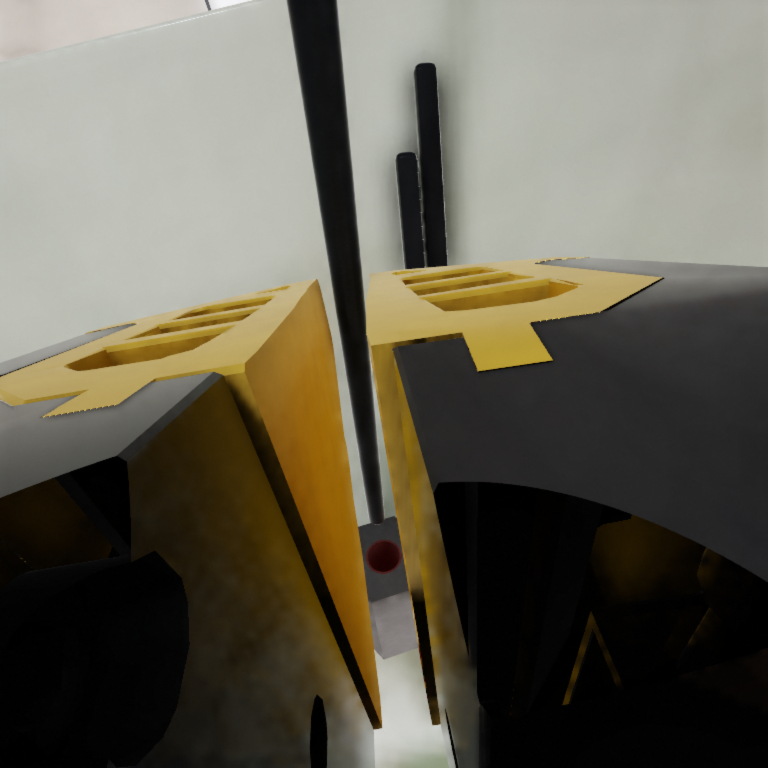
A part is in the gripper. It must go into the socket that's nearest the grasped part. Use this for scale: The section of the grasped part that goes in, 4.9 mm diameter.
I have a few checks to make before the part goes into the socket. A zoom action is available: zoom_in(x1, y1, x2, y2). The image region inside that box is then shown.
zoom_in(300, 480, 470, 650)
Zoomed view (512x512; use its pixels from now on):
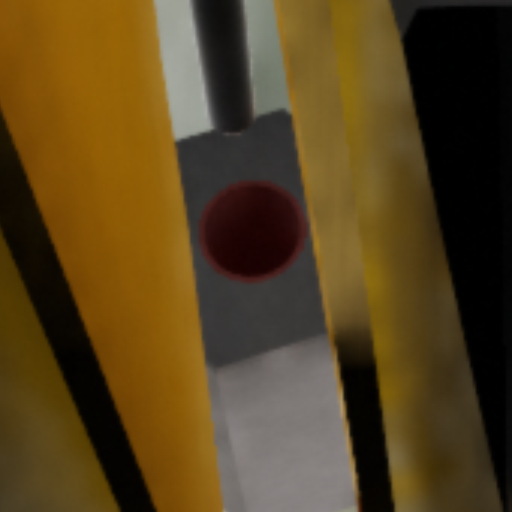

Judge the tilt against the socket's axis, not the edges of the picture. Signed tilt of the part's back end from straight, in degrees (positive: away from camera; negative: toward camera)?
+5°

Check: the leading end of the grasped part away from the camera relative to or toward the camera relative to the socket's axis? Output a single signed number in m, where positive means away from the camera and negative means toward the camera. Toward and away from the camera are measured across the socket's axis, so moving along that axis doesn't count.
0.0051

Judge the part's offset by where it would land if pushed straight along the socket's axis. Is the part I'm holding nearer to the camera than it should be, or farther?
It's farther than it should be.
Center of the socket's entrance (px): [252, 229]
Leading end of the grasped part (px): [232, 121]
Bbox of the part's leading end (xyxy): [208, 101, 256, 142]
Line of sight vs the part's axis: 36 degrees
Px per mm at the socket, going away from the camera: 10.2
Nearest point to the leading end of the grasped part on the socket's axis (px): [243, 172]
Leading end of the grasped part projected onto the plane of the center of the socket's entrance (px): [241, 179]
